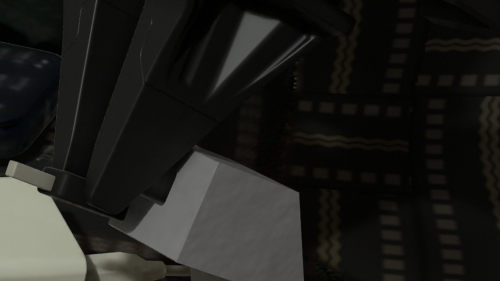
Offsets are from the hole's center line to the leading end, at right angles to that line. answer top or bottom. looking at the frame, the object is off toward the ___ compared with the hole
bottom
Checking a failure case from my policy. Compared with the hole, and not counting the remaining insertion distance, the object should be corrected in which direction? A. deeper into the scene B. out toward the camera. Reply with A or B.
B
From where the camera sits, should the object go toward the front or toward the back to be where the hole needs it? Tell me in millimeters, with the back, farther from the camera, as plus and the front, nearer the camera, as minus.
-3.0 mm
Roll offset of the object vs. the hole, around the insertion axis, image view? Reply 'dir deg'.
ccw 8
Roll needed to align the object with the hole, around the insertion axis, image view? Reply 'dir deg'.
cw 8
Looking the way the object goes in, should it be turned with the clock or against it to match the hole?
With it
